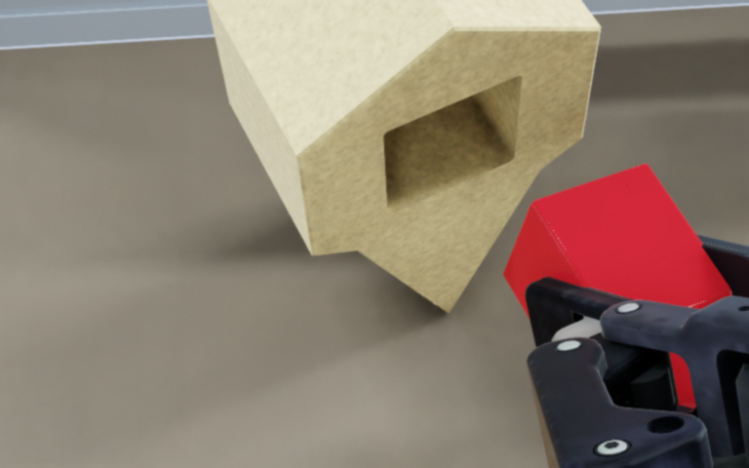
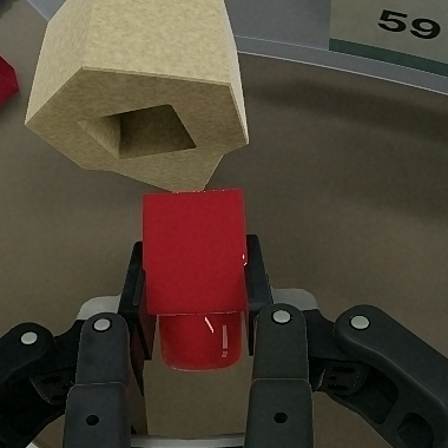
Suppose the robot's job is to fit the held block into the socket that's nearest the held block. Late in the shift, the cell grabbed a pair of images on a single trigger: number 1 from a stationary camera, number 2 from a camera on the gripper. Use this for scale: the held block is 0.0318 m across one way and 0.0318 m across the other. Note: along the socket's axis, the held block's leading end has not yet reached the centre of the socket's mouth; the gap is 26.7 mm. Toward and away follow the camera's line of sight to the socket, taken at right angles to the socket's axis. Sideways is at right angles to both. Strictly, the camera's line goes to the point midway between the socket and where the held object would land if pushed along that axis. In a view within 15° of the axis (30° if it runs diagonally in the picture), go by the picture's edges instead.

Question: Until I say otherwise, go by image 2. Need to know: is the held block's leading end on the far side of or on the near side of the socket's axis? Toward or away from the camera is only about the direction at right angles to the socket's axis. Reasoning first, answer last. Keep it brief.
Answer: Image 2: leading end at (195, 204), socket at (140, 135)
Image 1: leading end at (573, 220), socket at (452, 147)
Let g be the gap along the axis, d the offset away from image 2's camera, and s the offset to the right in image 2
s ≈ 19.8 mm
In image 2 it looks 23.8 mm out along the axis: 0.89 g + 0.46 d - 0.04 s = 23.8
In image 1 it looks 14.9 mm across the axis (right is positive): -0.59 d + 0.8 s = 14.9
Solving: g = 26.8 mm, d = 1.6 mm
Final answer: far side

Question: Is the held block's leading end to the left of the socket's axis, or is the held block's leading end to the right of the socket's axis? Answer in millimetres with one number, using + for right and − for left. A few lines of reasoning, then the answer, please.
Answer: Leading end at (195, 204), socket at (140, 135)
Gap along the axis ≈ 26.7 mm
Pushed straight in, it lands at (192, 137)
Its miss has a component of 52.1 px right
Scale that way ≈ 2.63 px/mm
Offset = 52.1 / 2.63 = 19.8 mm
Final answer: 19.8

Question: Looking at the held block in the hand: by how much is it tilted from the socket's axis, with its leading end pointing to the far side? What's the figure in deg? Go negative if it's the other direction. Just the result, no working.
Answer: -1

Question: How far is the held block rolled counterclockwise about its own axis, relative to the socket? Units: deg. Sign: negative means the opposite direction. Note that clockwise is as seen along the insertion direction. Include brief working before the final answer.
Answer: Across its leading end, its midline runs from (151, 206) to (240, 201)
Matched to the socket, that would run from (153, 208) to (239, 199)
So it's rolled about 10° clockwise
Final answer: -10

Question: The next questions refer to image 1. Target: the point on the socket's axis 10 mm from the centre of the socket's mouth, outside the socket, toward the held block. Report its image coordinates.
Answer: (472, 178)

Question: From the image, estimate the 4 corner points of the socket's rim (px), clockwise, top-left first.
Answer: (383, 133), (522, 74), (514, 159), (387, 215)

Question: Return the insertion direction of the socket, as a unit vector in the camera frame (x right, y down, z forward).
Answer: [-0.44, -0.77, 0.47]

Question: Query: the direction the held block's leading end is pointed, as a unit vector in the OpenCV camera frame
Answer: [-0.43, -0.78, 0.45]

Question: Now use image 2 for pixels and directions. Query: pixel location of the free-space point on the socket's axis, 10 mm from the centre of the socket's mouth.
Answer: (139, 159)

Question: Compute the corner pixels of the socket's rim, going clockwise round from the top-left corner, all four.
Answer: (76, 122), (170, 103), (197, 147), (118, 159)

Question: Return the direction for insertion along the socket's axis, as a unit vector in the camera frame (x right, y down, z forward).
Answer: [-0.04, -0.90, 0.43]

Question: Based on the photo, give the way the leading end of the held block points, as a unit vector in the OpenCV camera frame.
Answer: [-0.04, -0.91, 0.41]

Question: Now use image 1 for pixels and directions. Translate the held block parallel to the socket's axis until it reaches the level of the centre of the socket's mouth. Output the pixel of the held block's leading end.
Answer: (518, 137)
